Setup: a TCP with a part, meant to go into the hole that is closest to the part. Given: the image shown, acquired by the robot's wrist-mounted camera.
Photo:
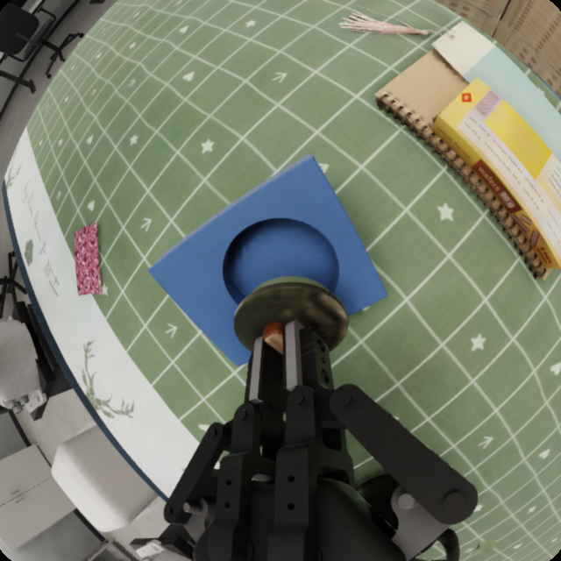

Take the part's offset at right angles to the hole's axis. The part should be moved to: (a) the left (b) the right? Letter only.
a

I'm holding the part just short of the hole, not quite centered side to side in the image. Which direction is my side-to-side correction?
Leftward.

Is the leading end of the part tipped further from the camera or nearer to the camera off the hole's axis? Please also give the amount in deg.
Nearer, 10 degrees

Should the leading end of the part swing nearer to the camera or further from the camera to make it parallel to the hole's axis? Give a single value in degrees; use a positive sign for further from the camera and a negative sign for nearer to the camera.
10

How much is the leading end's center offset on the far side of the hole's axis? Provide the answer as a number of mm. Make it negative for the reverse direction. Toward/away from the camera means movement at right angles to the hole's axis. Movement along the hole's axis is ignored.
18.2

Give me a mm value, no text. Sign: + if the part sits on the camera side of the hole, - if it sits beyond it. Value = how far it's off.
-18.2

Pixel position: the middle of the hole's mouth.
(280, 275)

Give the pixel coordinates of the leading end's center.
(290, 311)

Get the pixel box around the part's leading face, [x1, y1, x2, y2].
[246, 275, 335, 339]

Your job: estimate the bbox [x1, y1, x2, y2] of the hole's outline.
[222, 217, 339, 322]

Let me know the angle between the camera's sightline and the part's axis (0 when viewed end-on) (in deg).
45 degrees

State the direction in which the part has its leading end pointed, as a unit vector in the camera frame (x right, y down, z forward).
[0.02, -0.63, 0.78]

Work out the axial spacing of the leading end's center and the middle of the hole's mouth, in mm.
7.3 mm

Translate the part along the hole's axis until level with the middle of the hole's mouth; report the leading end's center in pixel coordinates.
(290, 303)

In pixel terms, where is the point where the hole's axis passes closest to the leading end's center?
(280, 281)

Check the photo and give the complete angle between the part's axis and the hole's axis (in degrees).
10 degrees
